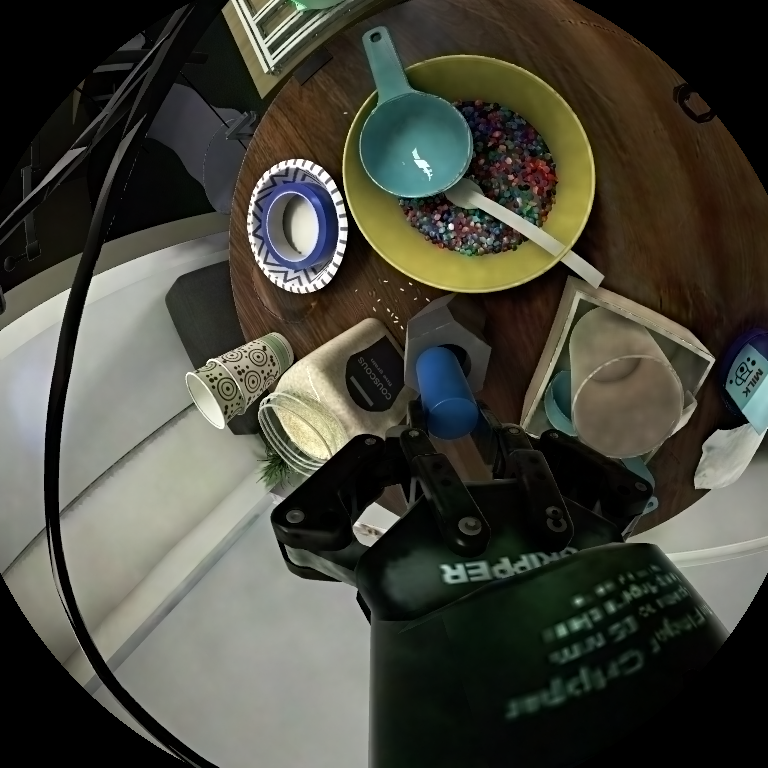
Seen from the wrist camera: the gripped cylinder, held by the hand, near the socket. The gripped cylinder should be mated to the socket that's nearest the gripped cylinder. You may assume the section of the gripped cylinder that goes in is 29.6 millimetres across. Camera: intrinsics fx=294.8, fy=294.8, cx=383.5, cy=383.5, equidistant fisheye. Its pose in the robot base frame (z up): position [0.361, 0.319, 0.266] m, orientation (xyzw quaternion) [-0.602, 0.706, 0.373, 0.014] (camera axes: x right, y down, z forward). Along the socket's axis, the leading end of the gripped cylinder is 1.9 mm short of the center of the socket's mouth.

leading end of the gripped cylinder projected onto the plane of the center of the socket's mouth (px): [436, 364]
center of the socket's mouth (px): [447, 366]
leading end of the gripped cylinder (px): [436, 365]
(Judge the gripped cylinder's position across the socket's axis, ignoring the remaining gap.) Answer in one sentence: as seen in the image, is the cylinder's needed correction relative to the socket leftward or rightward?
Its needed correction is rightward.
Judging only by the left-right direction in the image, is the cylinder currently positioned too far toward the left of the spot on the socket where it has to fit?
Yes
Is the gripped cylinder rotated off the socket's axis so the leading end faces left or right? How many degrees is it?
2° left
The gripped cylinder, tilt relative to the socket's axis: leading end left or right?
left
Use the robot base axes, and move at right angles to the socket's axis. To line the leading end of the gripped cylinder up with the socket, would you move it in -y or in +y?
-y
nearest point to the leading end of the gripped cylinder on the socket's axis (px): [448, 367]
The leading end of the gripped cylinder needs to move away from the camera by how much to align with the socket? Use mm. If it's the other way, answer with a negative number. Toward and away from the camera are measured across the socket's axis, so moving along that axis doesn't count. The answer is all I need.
3.9
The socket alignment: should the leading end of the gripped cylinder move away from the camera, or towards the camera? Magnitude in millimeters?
3.9 mm away
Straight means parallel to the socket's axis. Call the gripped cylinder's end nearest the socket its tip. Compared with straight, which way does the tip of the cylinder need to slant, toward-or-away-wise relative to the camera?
Away from the camera
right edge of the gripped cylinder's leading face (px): [457, 359]
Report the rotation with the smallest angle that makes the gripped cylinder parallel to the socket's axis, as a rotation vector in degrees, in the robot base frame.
[-2, 4, 2]
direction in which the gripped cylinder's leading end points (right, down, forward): [0.00, -0.54, 0.84]
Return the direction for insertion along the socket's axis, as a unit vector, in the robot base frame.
[0.04, 0.42, -0.90]
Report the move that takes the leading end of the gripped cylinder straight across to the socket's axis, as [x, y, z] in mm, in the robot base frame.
[-3.6, -6.6, -3.2]
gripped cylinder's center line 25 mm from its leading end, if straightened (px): [440, 383]
